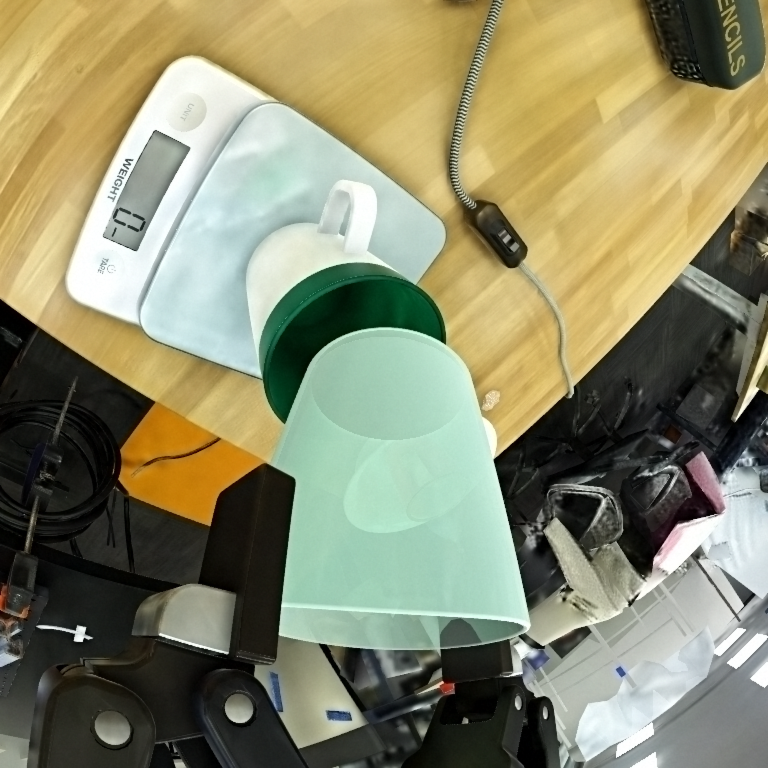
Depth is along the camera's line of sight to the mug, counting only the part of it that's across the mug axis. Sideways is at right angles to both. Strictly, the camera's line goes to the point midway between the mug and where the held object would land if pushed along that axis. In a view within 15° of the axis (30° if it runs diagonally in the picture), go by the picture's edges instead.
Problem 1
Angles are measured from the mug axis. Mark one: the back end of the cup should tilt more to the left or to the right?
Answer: right
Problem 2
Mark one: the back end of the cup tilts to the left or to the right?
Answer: left
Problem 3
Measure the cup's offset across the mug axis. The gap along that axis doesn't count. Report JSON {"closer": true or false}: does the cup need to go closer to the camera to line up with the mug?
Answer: {"closer": true}
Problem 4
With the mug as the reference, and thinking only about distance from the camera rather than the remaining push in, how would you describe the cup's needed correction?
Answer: Closer to the camera
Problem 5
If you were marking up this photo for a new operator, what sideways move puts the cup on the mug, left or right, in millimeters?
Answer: Left, 4 mm
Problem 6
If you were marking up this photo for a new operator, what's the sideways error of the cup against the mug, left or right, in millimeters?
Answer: Right, 4 mm
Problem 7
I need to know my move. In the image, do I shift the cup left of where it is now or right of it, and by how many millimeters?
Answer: Left of it, 4 mm
